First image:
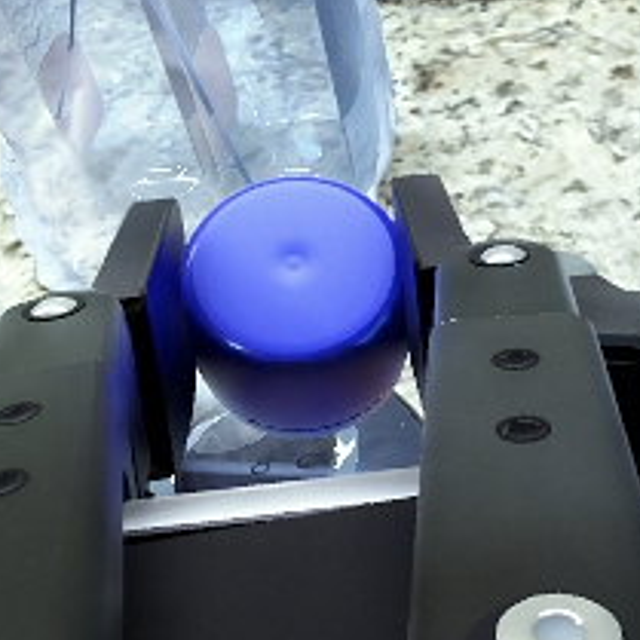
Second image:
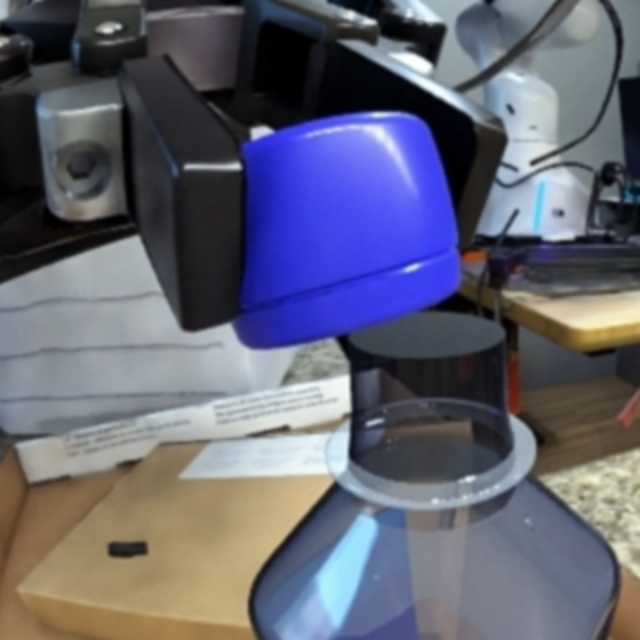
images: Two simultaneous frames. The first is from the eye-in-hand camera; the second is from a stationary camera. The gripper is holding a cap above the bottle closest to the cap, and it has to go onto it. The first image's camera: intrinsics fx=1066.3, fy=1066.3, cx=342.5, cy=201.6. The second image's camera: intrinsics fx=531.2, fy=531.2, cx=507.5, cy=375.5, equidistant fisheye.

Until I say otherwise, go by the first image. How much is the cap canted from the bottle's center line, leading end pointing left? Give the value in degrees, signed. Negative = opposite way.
4
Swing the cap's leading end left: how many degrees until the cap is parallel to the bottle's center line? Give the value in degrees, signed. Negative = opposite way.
-4
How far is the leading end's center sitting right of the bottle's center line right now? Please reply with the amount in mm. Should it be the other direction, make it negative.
12
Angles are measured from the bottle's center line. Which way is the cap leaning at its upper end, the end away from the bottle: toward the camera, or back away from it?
Toward the camera
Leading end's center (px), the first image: [304, 343]
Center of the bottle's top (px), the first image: [224, 383]
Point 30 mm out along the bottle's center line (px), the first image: [165, 244]
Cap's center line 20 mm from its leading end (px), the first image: [294, 270]
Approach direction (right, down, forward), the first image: [0.17, 0.70, 0.70]
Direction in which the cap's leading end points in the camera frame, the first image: [0.03, 0.57, 0.82]
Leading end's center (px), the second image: [350, 311]
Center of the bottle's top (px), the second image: [427, 331]
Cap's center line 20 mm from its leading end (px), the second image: [314, 157]
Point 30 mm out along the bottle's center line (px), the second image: [427, 117]
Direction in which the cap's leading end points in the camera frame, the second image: [0.19, 0.93, 0.33]
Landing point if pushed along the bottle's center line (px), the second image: [352, 351]
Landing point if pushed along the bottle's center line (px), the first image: [311, 365]
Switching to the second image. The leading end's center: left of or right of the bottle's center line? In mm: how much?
Left, 10 mm
